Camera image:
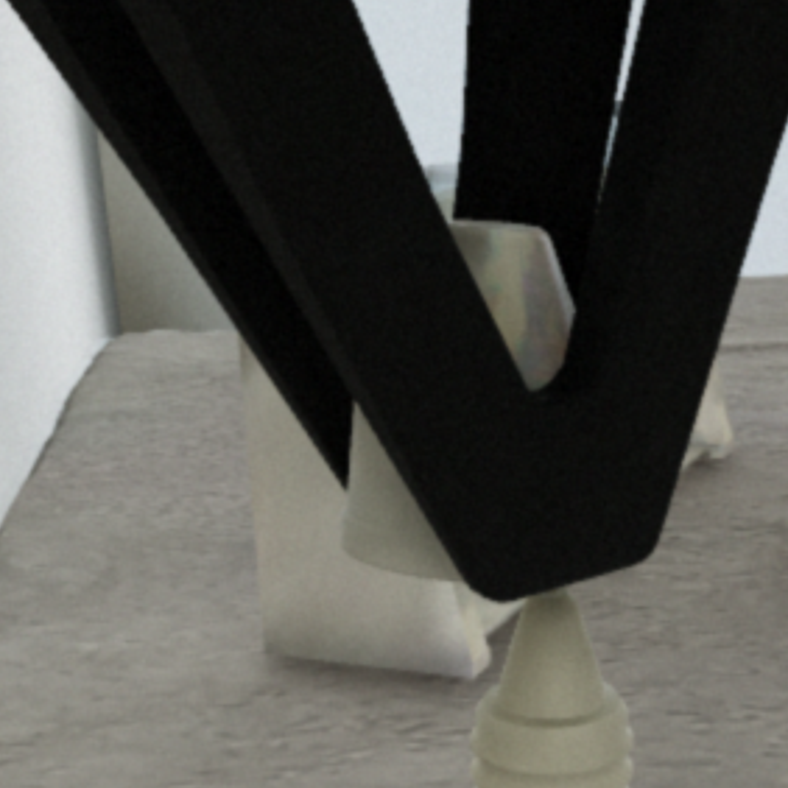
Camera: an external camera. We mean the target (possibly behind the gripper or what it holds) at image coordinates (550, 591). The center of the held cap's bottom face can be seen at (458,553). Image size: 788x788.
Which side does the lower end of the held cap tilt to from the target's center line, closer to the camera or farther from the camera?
Closer
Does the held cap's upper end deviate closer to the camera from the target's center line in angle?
No
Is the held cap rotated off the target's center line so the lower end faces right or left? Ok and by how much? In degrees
Left, 7°
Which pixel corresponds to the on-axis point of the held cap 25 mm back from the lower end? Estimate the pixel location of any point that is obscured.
(488,234)
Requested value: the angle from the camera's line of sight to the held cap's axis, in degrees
77°
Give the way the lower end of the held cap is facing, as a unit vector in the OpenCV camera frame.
[-0.06, 0.94, 0.33]
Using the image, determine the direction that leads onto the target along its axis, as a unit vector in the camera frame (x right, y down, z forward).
[0.07, 0.92, 0.40]
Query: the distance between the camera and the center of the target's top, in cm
16.3 cm
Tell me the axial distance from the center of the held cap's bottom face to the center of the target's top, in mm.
3.8 mm
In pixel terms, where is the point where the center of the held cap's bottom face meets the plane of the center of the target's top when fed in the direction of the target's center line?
(460,598)
